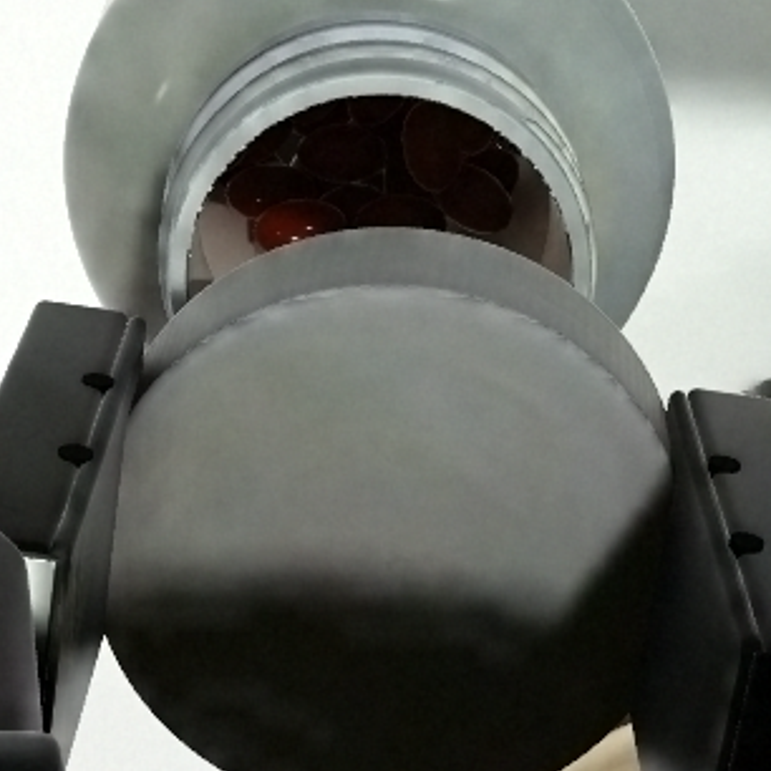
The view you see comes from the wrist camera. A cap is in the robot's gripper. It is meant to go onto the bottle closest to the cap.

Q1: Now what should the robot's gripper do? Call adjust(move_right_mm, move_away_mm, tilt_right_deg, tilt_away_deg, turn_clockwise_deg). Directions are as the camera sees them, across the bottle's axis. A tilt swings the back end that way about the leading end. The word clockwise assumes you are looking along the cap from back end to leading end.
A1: adjust(0.3, -5.4, 3, 1, 0)
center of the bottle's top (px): [380, 281]
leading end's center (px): [393, 496]
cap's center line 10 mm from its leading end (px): [389, 562]
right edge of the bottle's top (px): [594, 264]
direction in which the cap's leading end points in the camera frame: [-0.02, -0.40, 0.92]
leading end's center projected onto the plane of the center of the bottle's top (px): [381, 343]
